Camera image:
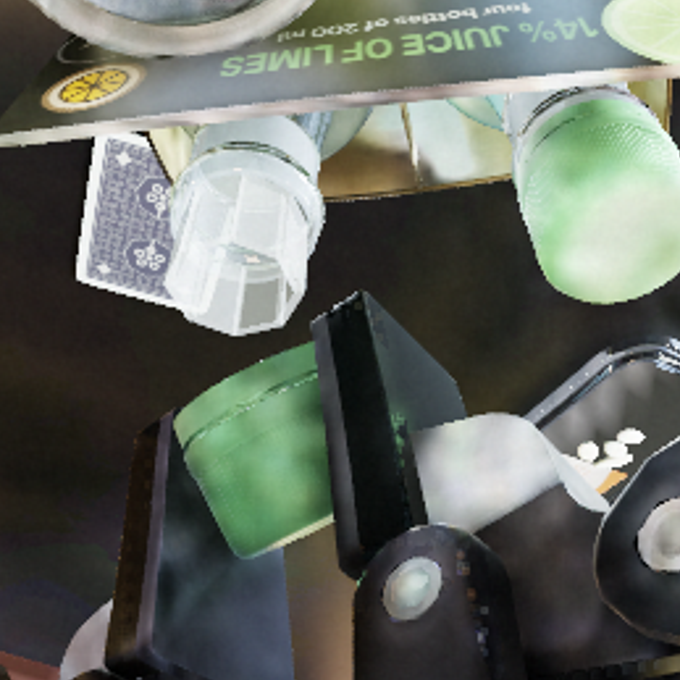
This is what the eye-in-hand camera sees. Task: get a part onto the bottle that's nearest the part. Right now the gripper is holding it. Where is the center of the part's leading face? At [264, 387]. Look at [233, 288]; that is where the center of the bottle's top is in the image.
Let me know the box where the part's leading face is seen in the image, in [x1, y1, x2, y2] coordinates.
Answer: [172, 336, 352, 431]

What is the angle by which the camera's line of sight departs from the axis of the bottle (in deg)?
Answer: 45

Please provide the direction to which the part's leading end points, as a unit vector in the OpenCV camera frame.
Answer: [-0.46, -0.77, 0.44]

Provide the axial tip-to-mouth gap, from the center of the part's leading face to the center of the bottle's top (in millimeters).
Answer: 20

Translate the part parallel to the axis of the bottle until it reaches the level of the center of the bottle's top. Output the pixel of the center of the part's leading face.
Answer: [274, 281]

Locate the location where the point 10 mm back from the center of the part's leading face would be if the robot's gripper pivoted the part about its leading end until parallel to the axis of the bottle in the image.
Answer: [257, 452]

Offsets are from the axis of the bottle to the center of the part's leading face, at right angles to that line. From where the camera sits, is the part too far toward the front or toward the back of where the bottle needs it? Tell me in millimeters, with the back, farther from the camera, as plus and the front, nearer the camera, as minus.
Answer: -3 mm

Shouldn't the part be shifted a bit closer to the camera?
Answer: No

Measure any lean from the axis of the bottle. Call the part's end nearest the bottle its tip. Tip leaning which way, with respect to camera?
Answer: Toward the camera.

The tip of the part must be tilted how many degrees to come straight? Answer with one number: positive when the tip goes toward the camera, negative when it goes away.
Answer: -21°

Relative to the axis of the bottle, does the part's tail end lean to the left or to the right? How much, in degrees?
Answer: 32° right
